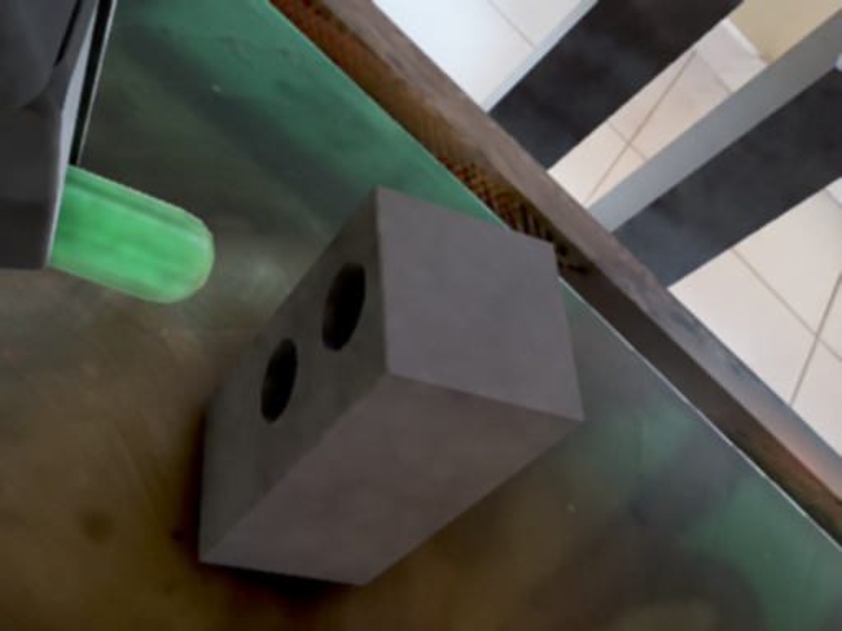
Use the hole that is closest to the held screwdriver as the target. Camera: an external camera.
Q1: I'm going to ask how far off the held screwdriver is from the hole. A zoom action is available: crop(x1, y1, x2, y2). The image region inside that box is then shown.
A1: crop(0, 50, 500, 550)
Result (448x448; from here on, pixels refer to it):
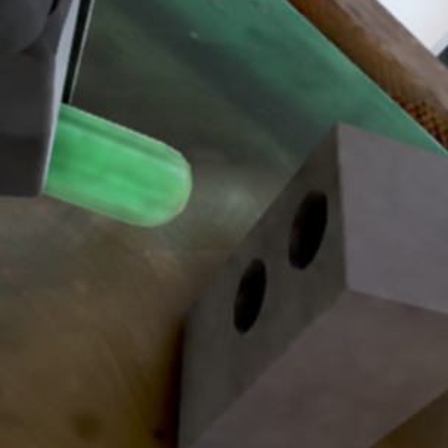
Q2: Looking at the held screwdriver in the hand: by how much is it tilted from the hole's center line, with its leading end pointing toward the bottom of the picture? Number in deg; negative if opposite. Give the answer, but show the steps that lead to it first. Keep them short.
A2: Leading end at [185, 197]
20 mm back along its center line: [100, 165]
If it were straight, that would be at [98, 173]
The difference has a component of 7.9 px toward the top of the picture
At about 4.59 px/mm, that's 7.9 / 4.59 = 1.7 mm
Its tail end leans asin(1.7 / 20) = 5° that way, so its leading end points toward the bottom of the picture
Answer: 5
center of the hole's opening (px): [307, 229]
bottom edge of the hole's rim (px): [295, 270]
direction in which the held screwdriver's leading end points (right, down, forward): [0.83, 0.32, 0.45]
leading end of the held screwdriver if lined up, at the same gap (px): [186, 196]
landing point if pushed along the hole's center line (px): [305, 230]
